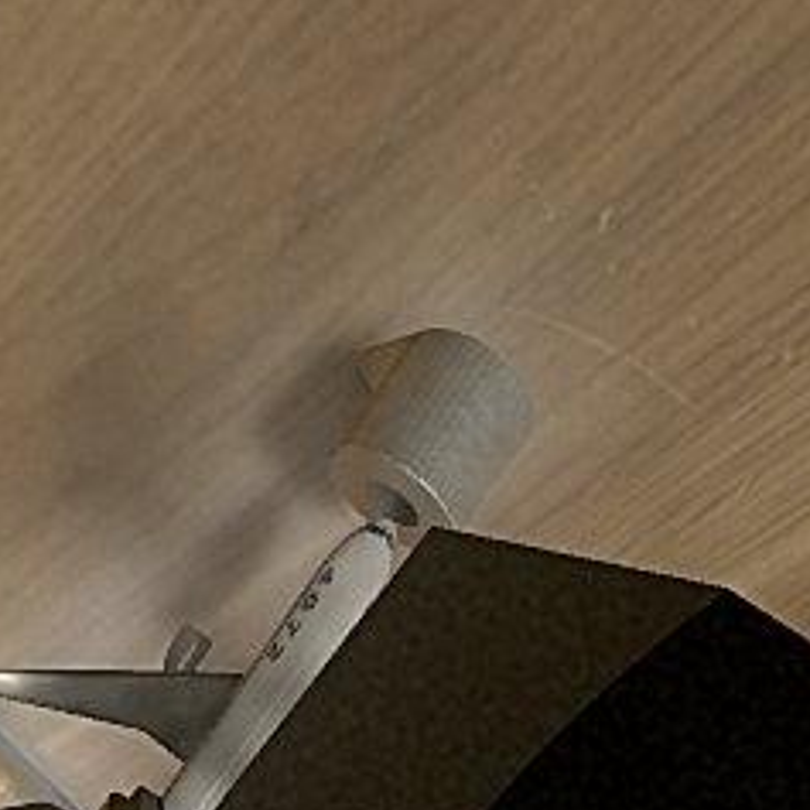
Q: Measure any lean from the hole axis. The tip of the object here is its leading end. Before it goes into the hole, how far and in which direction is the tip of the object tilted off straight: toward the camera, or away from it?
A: 4° toward the camera

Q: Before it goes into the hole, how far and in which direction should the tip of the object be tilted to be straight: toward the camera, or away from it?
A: 4° away from the camera

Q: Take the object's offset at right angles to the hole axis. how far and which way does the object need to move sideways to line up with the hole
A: 1.9 mm left
